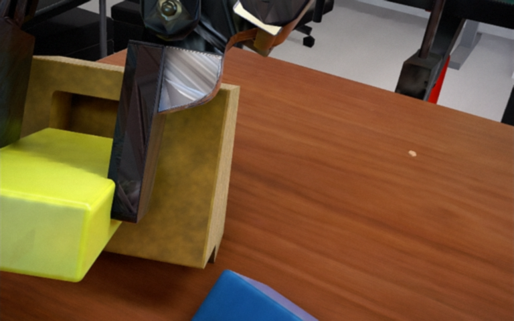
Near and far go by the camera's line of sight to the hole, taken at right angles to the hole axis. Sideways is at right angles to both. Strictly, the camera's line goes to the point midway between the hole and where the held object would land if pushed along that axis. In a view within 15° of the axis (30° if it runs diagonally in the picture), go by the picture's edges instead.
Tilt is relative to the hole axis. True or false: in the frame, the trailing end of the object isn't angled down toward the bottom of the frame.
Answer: False

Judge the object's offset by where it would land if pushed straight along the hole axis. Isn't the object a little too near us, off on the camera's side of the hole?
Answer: No

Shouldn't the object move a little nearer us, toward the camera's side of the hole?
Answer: Yes

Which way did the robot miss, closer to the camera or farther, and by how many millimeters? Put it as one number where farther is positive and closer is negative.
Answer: +4.3 mm

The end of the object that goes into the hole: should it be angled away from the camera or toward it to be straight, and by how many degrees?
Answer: Toward the camera, 5°

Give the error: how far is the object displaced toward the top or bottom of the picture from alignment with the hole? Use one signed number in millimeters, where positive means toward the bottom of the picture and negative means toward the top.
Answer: +6.7 mm
